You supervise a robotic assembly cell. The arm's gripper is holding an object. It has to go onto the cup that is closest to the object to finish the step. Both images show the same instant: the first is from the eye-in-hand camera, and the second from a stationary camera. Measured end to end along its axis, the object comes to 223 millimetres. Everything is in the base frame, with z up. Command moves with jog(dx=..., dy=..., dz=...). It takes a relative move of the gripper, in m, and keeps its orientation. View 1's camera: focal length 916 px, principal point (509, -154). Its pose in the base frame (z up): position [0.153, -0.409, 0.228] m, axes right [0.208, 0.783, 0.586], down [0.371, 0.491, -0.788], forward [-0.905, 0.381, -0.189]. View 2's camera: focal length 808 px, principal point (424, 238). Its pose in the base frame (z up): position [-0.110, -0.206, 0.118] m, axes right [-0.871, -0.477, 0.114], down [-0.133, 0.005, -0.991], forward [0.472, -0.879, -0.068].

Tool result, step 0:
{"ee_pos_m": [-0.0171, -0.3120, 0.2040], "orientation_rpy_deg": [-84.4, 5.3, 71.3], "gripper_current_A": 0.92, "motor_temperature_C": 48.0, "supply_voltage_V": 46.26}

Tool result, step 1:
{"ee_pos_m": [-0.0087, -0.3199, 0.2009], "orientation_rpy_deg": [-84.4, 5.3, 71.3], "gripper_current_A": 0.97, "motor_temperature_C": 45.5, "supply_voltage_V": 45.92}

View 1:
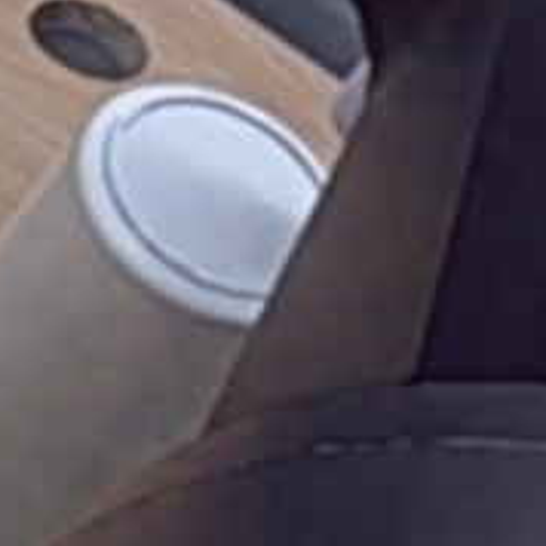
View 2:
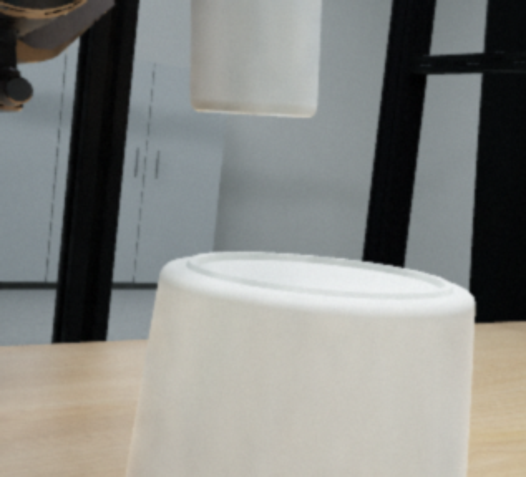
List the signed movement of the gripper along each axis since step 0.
[0.0084, -0.0079, -0.0031]
